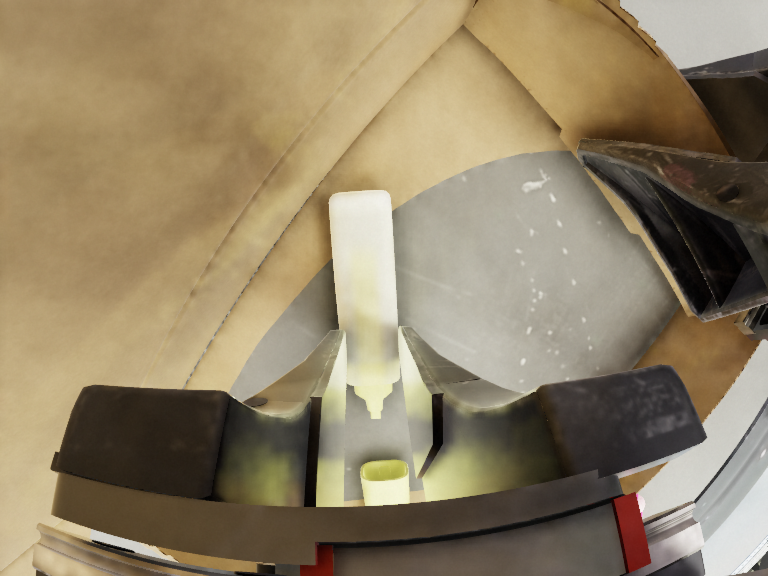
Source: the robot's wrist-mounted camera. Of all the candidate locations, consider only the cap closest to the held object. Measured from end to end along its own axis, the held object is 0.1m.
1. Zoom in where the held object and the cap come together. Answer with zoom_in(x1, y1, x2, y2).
zoom_in(300, 320, 500, 520)
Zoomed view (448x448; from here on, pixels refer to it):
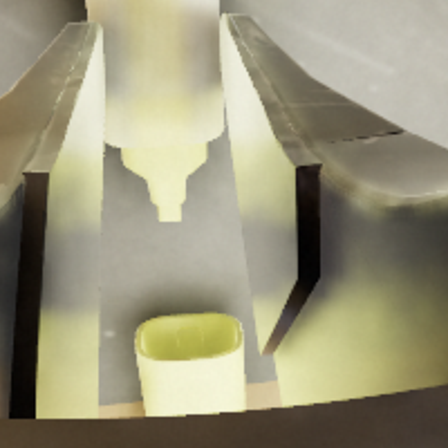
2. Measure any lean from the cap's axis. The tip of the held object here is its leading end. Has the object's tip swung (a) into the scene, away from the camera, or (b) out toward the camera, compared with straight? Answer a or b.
a
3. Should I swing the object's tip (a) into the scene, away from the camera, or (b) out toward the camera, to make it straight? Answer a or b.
b
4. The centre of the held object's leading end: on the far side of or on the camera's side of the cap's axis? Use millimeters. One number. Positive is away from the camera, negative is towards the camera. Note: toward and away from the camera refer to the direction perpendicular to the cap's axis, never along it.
3
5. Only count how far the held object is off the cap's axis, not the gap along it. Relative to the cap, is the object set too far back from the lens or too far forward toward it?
Too far back from the lens, 3 mm.
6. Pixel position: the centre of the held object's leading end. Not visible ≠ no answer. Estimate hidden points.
(170, 219)
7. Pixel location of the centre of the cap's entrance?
(189, 336)
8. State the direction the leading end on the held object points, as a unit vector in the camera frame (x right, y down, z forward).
[0.05, 0.95, 0.31]
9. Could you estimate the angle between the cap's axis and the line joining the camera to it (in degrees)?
47.2°
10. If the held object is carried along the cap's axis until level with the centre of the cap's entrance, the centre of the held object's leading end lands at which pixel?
(180, 328)
